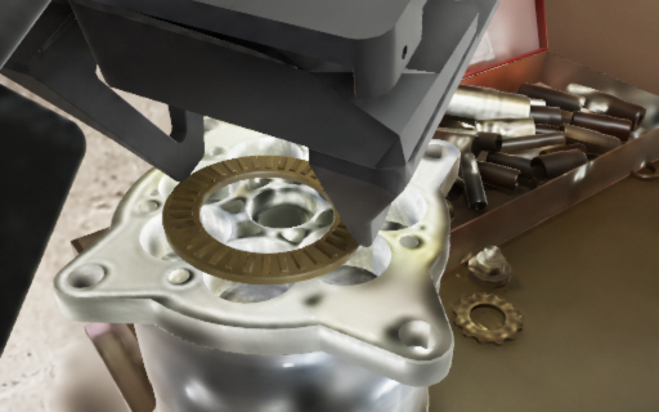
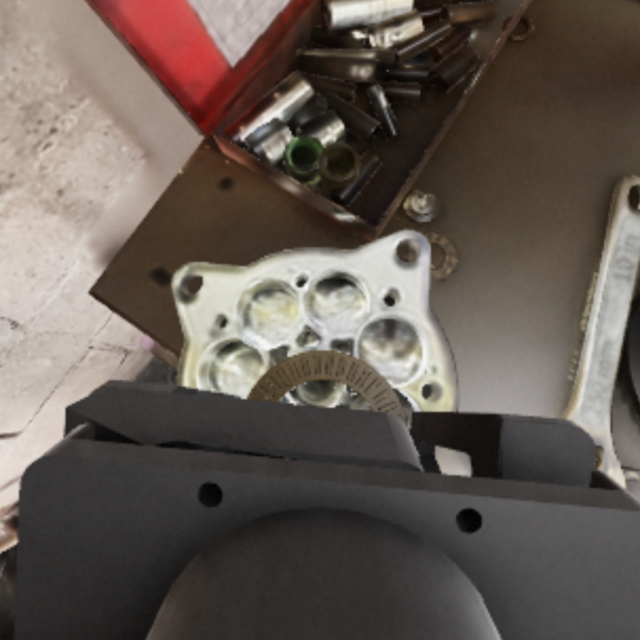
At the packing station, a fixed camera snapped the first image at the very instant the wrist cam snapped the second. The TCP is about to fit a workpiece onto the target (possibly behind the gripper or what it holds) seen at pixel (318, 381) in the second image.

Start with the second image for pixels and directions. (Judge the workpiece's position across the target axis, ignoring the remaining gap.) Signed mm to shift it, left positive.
2 mm

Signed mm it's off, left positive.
-2 mm

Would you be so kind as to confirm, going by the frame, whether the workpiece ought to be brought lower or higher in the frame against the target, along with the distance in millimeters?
Higher, 21 mm

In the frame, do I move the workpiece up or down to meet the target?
up

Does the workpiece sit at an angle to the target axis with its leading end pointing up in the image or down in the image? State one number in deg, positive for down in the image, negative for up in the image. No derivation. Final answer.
1

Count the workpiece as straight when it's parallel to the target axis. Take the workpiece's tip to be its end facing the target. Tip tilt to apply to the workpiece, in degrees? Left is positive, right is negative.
-4°

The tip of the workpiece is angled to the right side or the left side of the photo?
It is angled to the left side.
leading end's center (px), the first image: (267, 214)
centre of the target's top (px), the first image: (288, 207)
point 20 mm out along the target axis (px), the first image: (285, 159)
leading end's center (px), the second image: (322, 437)
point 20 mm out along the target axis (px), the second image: (315, 382)
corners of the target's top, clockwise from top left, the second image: (168, 265), (435, 224), (502, 524), (184, 560)
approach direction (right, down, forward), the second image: [0.10, 0.25, 0.96]
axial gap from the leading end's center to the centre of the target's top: 12 mm
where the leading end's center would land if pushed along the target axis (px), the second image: (324, 434)
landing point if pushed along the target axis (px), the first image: (269, 242)
